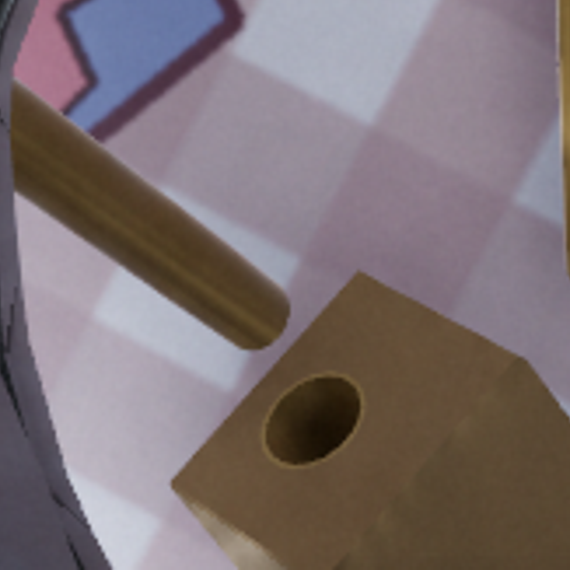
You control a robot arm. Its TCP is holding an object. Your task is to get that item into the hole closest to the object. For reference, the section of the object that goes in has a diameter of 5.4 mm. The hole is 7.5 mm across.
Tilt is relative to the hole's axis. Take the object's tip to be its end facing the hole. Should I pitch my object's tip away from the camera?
No.
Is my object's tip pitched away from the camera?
Yes.
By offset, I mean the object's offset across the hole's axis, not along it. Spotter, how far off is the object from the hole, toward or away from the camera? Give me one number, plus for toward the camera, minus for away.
+7.0 mm
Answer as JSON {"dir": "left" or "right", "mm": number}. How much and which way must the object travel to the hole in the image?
{"dir": "left", "mm": 1.6}
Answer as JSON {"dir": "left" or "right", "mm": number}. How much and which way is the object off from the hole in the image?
{"dir": "right", "mm": 1.6}
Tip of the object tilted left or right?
Right
